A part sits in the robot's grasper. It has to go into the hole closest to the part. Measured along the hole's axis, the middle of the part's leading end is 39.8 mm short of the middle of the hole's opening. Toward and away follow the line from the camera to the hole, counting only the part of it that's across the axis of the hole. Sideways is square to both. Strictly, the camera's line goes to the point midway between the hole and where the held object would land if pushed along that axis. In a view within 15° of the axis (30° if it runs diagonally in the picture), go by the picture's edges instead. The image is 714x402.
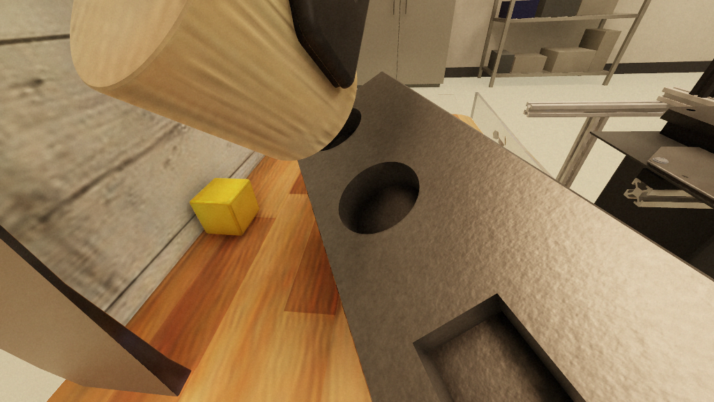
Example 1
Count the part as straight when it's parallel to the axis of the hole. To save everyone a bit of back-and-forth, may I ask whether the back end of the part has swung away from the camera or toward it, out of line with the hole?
Toward
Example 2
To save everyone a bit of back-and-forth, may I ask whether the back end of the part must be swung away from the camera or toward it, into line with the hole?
Away
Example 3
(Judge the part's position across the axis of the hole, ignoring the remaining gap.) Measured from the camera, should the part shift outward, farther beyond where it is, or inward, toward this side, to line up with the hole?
Outward
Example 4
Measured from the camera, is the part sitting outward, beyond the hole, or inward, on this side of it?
Inward
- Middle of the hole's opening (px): [376, 195]
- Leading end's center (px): [298, 97]
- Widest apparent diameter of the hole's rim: 88 px
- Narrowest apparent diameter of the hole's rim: 63 px
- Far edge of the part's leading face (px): [267, 63]
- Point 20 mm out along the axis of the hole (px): [346, 152]
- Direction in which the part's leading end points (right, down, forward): [0.41, 0.11, 0.91]
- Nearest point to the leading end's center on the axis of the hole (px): [301, 90]
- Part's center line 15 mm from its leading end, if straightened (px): [244, 24]
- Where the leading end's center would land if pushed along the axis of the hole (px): [375, 202]
